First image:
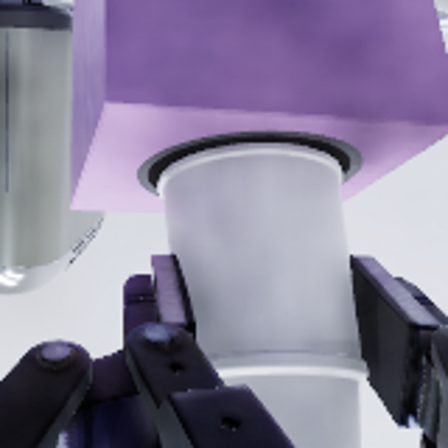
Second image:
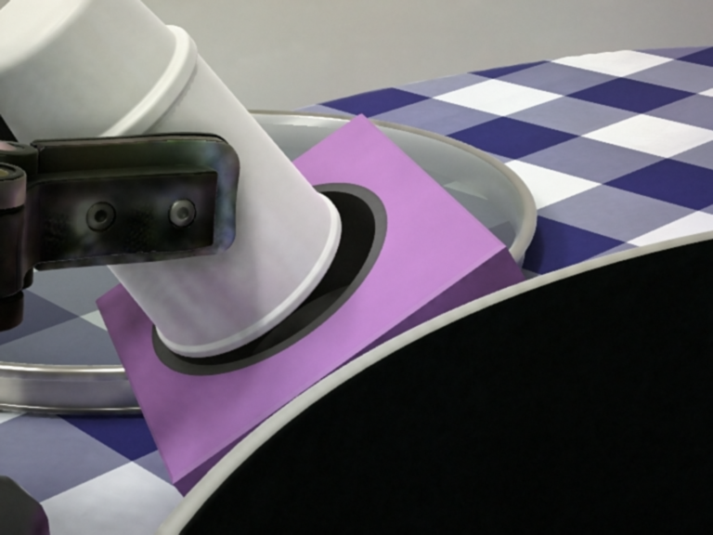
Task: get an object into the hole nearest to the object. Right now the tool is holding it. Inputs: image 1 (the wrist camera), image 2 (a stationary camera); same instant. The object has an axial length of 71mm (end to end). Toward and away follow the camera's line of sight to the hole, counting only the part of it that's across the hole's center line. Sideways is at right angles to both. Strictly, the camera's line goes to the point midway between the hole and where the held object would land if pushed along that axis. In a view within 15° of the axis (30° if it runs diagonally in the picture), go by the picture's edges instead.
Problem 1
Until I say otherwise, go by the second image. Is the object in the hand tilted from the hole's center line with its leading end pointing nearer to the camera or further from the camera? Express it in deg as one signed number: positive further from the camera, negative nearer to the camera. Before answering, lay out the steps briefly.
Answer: If it were straight, the object would be seen about 62° from end-on
It's seen about 62° from end-on
Its back end leans 62 - 62 = 0°
So: 0
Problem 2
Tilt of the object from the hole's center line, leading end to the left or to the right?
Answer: right
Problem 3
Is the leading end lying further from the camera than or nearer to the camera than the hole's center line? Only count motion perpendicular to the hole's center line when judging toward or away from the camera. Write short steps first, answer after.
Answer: The second image: leading end at [249, 274], hole at [266, 274]
The first image: leading end at [247, 180], hole at [246, 173]
Let g be the gap along the axis, d the offset away from the second image's camera, and s the offset to the right in the second image
s ≈ -2.8 mm
In the second image it looks 2.1 mm out along the axis: 0.88 g + 0.48 d = 2.1
In the first image it looks 0.1 mm across the axis (right is positive): 0.93 d - 0.36 s = 0.1
Solving: g = 2.9 mm, d = -1.0 mm
So: nearer
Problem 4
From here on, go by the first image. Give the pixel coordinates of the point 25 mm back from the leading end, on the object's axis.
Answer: [258, 275]
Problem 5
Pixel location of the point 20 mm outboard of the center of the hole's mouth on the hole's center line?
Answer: [253, 248]
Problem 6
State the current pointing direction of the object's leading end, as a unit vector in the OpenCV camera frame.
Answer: [0.01, -0.89, 0.45]
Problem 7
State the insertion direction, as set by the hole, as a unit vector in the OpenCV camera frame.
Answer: [0.01, -0.92, 0.40]
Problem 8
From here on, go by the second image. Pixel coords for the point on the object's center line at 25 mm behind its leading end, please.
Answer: [177, 187]
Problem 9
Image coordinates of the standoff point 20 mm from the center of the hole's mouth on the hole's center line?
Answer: [214, 202]
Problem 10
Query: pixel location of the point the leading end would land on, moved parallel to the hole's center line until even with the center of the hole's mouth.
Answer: [256, 284]
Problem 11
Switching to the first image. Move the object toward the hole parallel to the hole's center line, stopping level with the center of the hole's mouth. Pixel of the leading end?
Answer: [246, 169]
